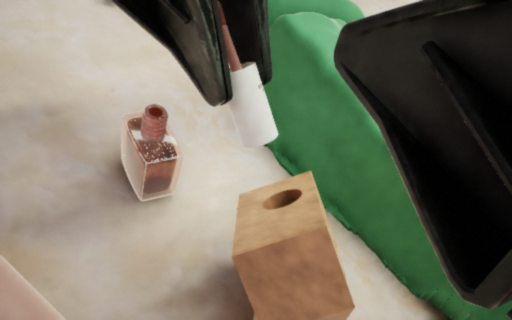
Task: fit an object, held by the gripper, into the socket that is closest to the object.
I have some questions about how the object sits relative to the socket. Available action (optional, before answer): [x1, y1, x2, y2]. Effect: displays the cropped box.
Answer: [90, 0, 390, 300]
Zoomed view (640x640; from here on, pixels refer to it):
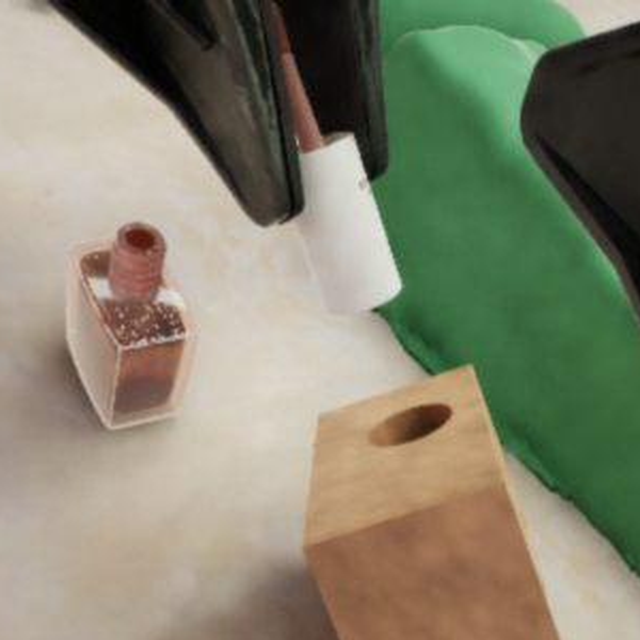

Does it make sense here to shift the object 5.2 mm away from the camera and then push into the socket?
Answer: Not yet. That move goes the wrong way. Tilt the object's tail end 3° away from the camera, pivoting on its leading end. Move the object 5.2 mm toward the camera. Then push it straight in.
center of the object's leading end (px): x=364, y=301
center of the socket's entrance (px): x=409, y=424
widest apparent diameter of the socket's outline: 91 px
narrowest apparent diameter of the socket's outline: 32 px
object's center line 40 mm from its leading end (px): x=296, y=98
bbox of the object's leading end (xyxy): [325, 284, 403, 318]
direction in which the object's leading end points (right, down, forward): [0.31, 0.90, 0.31]
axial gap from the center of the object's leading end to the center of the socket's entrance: 24.8 mm
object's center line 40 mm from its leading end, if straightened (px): x=289, y=100
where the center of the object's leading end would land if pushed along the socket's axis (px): x=406, y=416
